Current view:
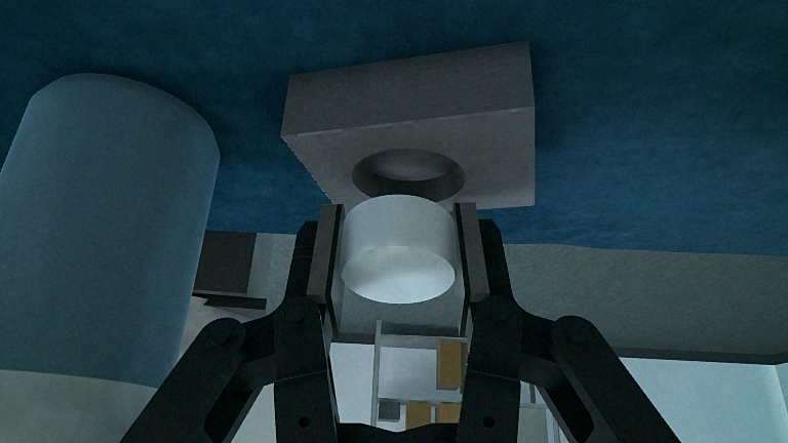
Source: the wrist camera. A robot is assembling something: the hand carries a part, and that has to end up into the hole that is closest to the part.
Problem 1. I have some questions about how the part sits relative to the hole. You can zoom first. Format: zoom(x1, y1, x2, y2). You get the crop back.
zoom(270, 60, 520, 310)
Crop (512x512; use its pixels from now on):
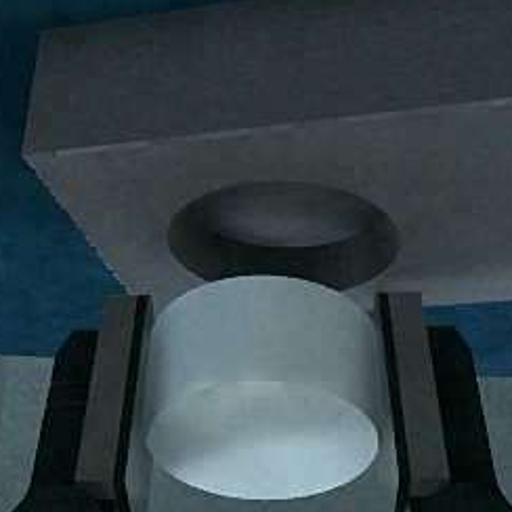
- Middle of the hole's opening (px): (283, 244)
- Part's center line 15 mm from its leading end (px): (262, 430)
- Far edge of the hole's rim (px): (280, 297)
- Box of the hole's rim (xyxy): [166, 181, 400, 297]
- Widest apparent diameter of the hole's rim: 233 px
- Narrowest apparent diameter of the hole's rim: 116 px
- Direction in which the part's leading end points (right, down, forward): [0.02, -0.80, 0.60]

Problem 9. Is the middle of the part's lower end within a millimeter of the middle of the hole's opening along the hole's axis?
No
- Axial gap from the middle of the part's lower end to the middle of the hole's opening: 19.1 mm
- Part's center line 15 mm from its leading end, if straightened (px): (260, 439)
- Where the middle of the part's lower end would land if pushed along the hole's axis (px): (268, 242)

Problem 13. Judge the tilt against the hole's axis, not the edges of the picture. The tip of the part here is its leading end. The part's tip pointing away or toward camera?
away

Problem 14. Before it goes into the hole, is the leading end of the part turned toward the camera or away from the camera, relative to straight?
away

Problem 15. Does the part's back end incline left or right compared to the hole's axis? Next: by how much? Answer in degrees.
Right, 1 degree

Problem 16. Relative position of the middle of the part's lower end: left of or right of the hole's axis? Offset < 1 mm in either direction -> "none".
Left

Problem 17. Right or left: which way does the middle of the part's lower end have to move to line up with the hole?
Right
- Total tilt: 12 degrees
